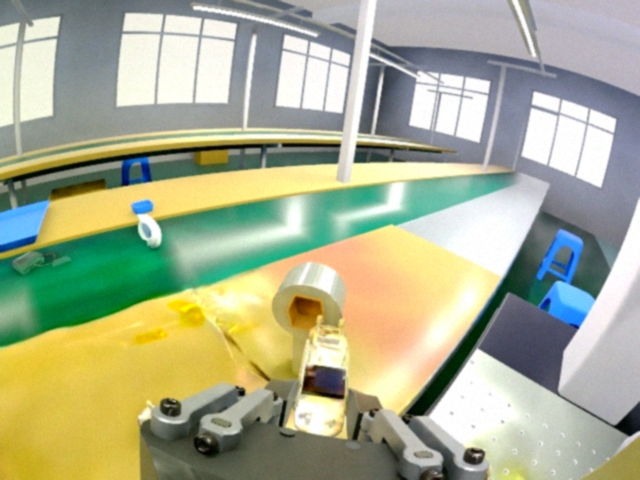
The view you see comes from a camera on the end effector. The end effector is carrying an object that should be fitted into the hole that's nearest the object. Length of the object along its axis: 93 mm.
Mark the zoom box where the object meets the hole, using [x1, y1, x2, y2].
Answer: [200, 260, 420, 480]
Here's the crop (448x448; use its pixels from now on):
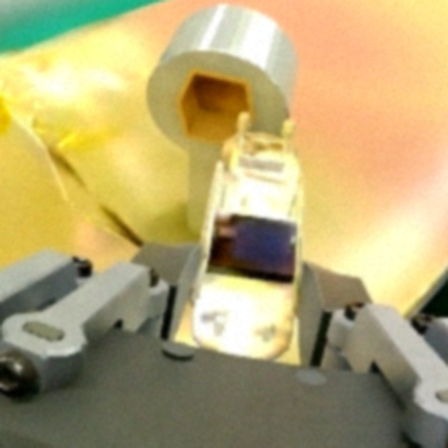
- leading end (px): [262, 134]
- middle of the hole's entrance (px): [215, 110]
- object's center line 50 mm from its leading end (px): [252, 240]
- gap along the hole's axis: 18.0 mm
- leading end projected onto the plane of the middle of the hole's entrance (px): [270, 105]
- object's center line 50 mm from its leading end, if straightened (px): [236, 236]
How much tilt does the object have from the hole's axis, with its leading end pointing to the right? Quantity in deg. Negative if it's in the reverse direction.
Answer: -6
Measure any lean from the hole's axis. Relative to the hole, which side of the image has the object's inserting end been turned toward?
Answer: Left
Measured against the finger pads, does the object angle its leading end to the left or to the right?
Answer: left
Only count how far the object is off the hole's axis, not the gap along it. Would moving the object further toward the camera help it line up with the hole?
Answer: No
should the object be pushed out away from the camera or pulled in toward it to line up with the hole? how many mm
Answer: pushed out away from the camera, 11.1 mm
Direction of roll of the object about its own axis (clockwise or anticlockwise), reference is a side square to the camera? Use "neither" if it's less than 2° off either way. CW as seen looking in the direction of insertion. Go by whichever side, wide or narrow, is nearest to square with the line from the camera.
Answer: clockwise
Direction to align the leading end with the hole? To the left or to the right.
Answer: left
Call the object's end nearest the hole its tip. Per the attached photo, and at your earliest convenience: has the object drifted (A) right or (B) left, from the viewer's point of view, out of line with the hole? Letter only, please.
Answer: A
